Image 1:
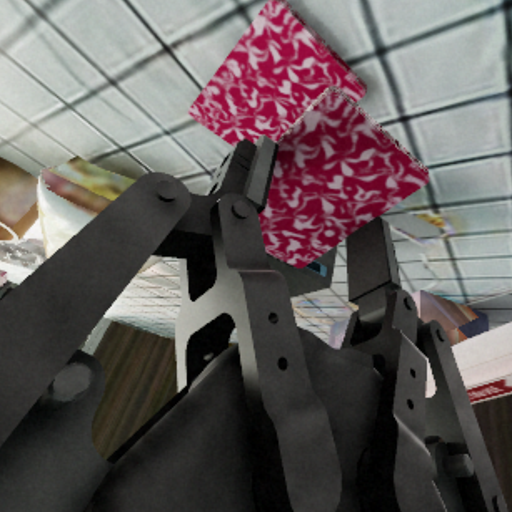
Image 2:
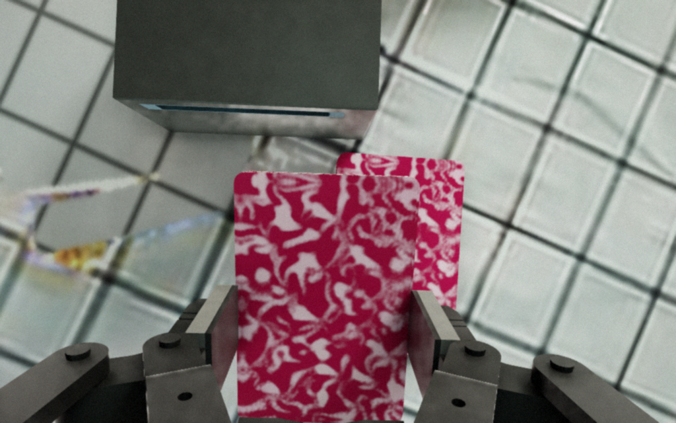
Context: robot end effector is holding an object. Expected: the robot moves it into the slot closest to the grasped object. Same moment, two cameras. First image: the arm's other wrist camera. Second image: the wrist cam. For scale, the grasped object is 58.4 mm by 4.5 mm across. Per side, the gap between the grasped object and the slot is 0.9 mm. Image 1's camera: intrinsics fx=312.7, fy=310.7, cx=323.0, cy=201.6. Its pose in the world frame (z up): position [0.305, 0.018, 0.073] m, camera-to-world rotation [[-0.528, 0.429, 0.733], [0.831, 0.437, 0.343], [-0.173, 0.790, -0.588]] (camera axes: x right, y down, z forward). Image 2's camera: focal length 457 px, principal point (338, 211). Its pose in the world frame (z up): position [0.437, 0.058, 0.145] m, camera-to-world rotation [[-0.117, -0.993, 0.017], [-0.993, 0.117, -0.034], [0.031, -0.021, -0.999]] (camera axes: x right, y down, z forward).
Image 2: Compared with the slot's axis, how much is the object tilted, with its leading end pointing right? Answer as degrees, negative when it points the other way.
-1

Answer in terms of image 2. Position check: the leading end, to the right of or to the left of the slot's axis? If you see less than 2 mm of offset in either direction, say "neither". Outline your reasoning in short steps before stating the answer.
Leading end at (328, 172), slot at (244, 110)
Gap along the axis ≈ 22.5 mm
Pushed straight in, it lands at (330, 101)
Its miss has a component of 85.9 px right
Scale that way ≈ 3.02 px/mm
Offset = 85.9 / 3.02 = 28.4 mm
Answer: right

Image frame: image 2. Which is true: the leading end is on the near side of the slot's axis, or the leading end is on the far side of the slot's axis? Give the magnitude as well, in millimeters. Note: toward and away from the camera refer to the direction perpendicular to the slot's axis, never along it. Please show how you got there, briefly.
Image 2: leading end at (328, 172), slot at (244, 110)
Image 1: leading end at (256, 244), slot at (286, 250)
Let g be the gap along the axis, d the offset away from image 2's camera, and s the offset to the right in image 2
s ≈ 28.4 mm
In image 2 it looks 16.9 mm out along the axis: 0.97 g + 0.22 d - 0.02 s = 16.9
In image 1 it looks -9.3 mm across the axis (down is positive): -0.64 d - 0.77 s = -9.3
Solving: g = 22.5 mm, d = -19.6 mm
Answer: near side, 19.6 mm

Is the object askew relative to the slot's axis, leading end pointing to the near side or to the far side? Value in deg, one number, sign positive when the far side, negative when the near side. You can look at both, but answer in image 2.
-14
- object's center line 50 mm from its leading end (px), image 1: (320, 191)
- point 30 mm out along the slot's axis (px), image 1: (315, 237)
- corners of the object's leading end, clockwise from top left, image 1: (209, 216), (299, 262), (298, 269), (207, 223)
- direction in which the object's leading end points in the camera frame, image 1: [-0.67, 0.54, 0.51]
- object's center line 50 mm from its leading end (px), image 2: (323, 319)
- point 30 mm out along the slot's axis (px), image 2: (241, 196)
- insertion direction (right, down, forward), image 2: [0.04, -1.00, 0.02]
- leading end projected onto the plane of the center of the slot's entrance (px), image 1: (236, 254)
